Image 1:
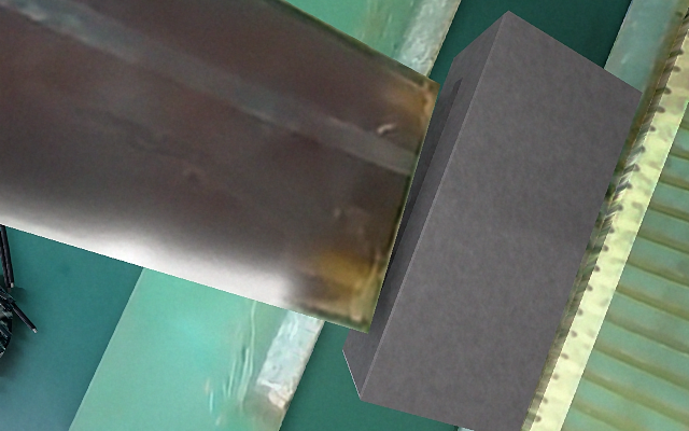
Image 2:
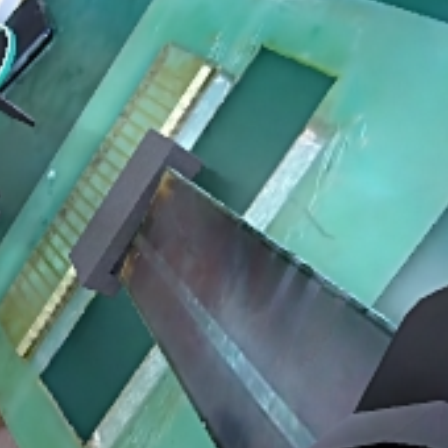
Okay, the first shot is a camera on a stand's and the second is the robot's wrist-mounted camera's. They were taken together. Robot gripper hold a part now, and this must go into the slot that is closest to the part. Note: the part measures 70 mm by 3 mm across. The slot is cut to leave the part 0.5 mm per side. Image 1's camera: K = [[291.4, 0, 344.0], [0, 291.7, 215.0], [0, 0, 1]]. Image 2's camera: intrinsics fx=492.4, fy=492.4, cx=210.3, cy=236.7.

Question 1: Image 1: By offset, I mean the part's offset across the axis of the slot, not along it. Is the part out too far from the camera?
No

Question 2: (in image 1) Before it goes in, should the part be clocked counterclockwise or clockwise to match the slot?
clockwise

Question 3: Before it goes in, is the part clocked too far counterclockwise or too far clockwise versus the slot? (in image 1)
counterclockwise

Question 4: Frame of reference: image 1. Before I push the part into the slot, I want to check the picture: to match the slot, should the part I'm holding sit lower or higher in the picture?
higher

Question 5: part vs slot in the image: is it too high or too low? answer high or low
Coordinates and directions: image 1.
low

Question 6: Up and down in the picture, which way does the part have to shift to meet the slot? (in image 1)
Up

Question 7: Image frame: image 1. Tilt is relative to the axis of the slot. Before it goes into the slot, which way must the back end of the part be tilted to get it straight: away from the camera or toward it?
The back end must be tilted 2° away from the camera.

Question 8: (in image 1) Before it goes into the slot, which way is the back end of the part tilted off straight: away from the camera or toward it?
The back end is tilted 2° toward the camera.

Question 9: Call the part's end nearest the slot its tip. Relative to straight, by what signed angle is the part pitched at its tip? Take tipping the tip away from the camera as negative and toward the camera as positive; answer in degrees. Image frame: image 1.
-2°
